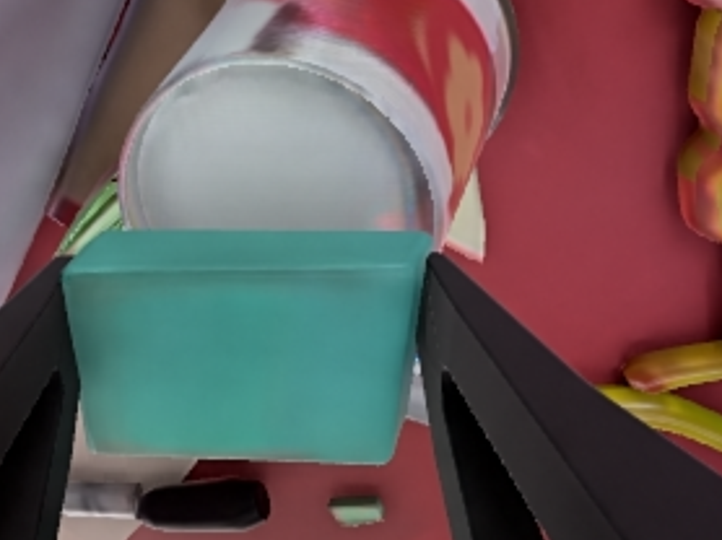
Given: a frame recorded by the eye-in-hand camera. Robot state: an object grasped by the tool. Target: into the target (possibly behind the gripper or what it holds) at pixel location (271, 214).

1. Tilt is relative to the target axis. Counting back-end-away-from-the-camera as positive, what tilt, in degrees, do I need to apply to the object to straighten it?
-5 degrees
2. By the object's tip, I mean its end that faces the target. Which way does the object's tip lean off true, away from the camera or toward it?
Toward
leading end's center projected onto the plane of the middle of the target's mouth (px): (278, 275)
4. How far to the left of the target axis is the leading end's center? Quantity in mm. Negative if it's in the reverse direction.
-4.3
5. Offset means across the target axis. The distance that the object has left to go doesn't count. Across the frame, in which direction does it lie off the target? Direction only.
right
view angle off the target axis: 35°
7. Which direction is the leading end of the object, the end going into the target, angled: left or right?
left
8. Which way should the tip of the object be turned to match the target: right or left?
Right
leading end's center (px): (260, 329)
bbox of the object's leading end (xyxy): [89, 225, 434, 417]
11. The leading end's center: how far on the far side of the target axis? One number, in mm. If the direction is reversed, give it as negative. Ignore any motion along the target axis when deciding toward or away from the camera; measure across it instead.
+10.7
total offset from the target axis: 11.5 mm
